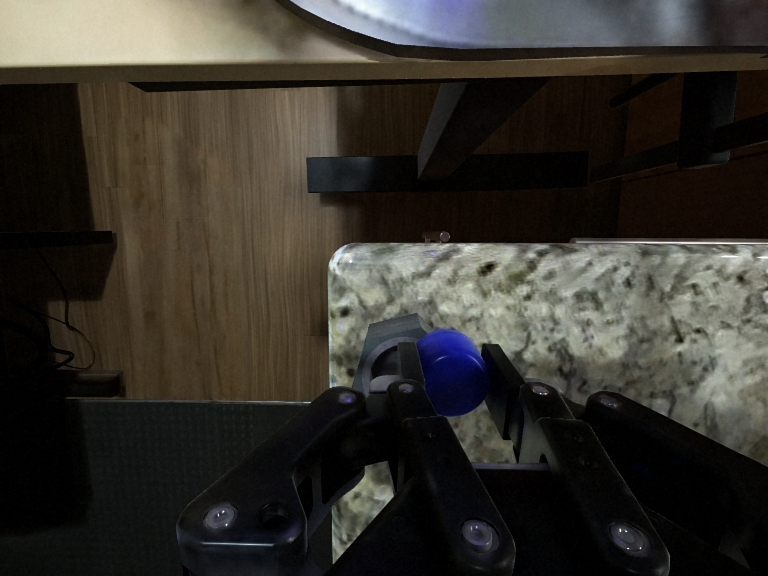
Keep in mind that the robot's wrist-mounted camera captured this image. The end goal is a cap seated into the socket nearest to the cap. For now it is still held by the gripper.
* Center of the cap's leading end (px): (444, 361)
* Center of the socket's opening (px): (404, 378)
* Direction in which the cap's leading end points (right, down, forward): [-0.02, -0.26, 0.97]
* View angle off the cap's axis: 27.4 deg
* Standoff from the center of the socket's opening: 3.6 mm
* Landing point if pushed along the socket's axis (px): (443, 358)

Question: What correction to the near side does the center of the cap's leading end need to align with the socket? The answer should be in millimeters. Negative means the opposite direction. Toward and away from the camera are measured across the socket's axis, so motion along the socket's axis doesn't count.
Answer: -5.3

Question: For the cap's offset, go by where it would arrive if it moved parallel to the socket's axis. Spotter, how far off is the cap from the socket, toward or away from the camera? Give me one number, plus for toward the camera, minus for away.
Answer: +5.3 mm

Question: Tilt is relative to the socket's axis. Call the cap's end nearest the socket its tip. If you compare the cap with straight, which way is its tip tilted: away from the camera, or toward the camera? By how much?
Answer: Toward the camera, 7.0 degrees

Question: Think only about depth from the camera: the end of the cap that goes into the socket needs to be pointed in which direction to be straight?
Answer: Away from the camera

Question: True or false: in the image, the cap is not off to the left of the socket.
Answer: True

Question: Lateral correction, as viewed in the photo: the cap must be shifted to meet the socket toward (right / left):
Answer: Left
